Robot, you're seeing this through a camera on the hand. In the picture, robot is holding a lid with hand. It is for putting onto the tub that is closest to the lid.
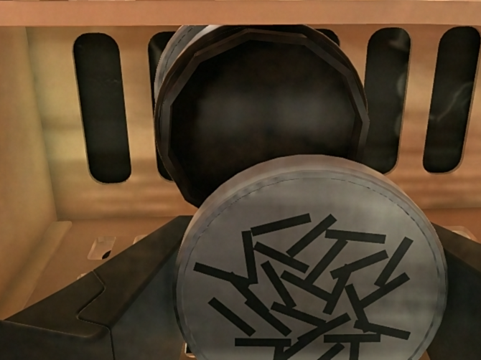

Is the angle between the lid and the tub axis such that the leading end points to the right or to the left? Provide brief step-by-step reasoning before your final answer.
Leading end at (304, 274)
10 mm back along its center line: (311, 304)
If it were straight, that would be at (314, 309)
The difference has a component of 1.9 px to the left
At about 5.91 px/mm, that's 1.9 / 5.91 = 0.3 mm
Its back end leans asin(0.3 / 10) = 2° that way, so its leading end points to the right
Answer: right

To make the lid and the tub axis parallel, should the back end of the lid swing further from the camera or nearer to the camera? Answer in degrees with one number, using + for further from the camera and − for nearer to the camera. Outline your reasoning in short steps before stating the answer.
Leading end at (304, 274)
10 mm back along its center line: (311, 304)
If it were straight, that would be at (314, 309)
The difference has a component of 5.7 px nearer to the camera
At about 4.74 px/mm, that's 5.7 / 4.74 = 1.2 mm
Its back end leans asin(1.2 / 10) = 7° that way, so its leading end points further from the camera
Answer: 7

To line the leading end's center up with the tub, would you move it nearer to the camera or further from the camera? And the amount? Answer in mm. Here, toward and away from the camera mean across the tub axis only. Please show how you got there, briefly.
Leading end at (304, 274), tub at (265, 139)
Gap along the axis ≈ 14.2 mm
Pushed straight on, it lands at (293, 235)
Its miss has a component of 99.9 px further from the camera
Scale that way ≈ 4.3 px/mm
Offset = 99.9 / 4.3 = 23.2 mm
Answer: nearer, 23.2 mm
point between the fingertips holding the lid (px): (290, 236)
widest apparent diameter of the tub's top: 211 px
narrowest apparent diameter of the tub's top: 195 px
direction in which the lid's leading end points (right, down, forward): [0.01, -0.26, 0.97]
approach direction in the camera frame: [-0.05, -0.36, 0.93]
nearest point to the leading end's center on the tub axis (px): (272, 167)
